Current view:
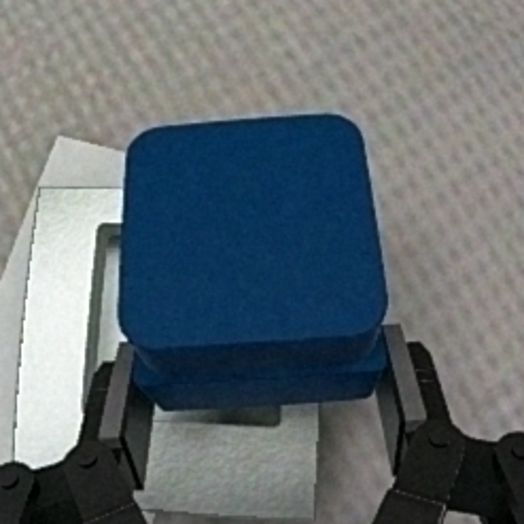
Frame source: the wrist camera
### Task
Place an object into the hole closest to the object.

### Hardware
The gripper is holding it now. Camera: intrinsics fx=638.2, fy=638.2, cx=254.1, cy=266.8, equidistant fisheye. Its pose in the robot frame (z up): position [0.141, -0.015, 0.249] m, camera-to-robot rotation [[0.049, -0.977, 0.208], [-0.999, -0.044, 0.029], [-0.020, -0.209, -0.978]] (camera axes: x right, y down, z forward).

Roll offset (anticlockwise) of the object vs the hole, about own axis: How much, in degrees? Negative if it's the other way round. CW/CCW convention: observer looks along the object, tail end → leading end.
6

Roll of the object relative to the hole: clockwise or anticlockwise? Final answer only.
anticlockwise

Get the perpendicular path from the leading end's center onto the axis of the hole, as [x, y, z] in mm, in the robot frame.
[-4.4, 25.4, 0.0]

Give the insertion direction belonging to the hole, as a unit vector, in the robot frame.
[0.00, 0.00, -1.00]

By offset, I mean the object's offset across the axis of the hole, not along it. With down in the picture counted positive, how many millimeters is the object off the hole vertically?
-3.1 mm

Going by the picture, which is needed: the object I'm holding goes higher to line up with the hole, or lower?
lower

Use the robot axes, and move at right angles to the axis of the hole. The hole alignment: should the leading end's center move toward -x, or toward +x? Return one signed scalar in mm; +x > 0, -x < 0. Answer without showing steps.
-4.4

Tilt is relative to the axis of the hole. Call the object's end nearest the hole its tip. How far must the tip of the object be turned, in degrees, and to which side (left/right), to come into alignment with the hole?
2 degrees, left

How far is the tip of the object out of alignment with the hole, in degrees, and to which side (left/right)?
2 degrees, right

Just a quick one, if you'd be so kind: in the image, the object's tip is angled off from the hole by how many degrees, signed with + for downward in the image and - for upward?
+13°

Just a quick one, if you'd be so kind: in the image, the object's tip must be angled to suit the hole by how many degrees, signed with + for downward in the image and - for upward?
-13°
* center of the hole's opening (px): [184, 322]
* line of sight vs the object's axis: 22°
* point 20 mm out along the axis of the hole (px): [176, 314]
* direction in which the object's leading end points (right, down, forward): [0.06, 0.42, 0.91]

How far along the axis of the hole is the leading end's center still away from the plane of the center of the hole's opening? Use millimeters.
Unclear from nearly end-on: probably 8 to 30 mm. A side view would help.
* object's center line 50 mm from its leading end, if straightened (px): [257, 272]
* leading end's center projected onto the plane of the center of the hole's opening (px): [260, 313]
